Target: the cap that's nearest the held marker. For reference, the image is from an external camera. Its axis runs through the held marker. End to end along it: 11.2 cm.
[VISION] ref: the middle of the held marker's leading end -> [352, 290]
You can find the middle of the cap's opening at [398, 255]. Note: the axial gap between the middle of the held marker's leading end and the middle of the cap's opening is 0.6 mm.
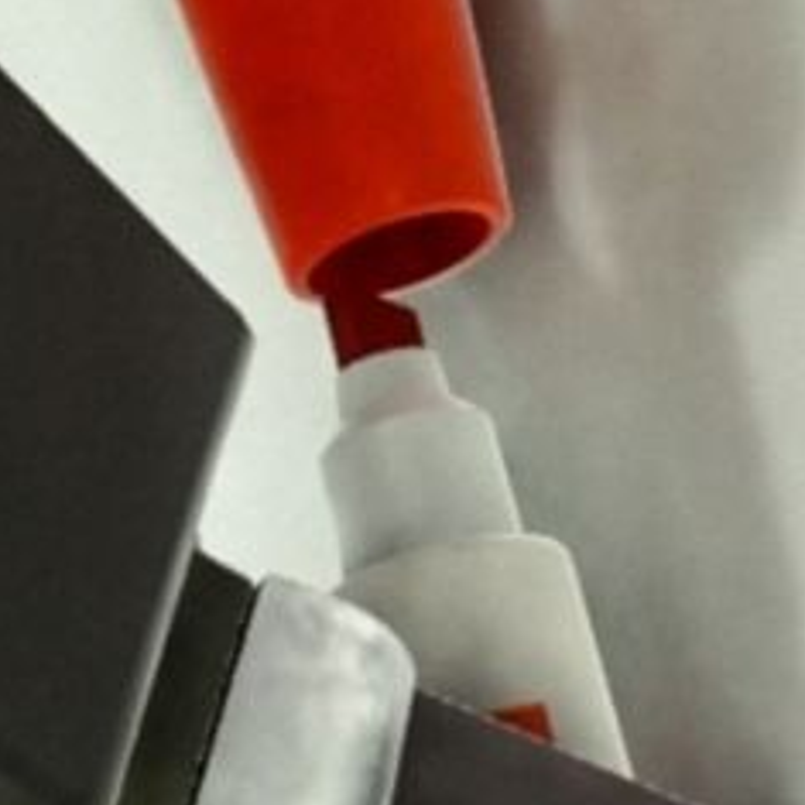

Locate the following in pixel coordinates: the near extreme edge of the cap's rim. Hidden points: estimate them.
[389, 222]

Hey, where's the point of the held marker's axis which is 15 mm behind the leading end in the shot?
[406, 506]

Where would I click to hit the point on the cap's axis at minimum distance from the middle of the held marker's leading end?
[401, 264]

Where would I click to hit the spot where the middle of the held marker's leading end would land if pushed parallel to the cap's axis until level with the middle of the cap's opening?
[349, 281]

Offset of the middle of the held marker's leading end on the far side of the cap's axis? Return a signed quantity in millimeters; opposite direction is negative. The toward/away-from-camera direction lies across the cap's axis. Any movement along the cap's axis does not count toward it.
+1.7

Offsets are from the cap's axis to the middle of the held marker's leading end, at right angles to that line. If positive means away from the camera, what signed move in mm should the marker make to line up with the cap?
-1.7 mm

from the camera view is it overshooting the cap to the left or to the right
to the left

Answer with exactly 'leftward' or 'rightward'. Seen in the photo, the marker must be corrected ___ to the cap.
rightward

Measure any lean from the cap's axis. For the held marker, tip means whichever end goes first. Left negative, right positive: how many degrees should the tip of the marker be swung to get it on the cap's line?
-2°

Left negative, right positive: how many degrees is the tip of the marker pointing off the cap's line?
2°
